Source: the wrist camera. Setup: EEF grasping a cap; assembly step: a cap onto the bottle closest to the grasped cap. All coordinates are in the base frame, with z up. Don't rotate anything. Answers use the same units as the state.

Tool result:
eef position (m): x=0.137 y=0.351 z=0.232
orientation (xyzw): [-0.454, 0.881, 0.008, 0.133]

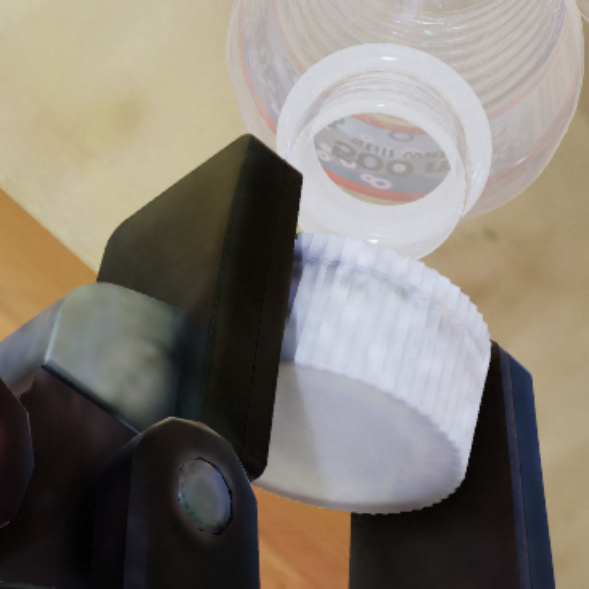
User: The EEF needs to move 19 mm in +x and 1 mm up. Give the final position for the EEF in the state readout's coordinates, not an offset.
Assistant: x=0.156 y=0.351 z=0.233
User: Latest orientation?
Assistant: [-0.454, 0.881, 0.008, 0.133]
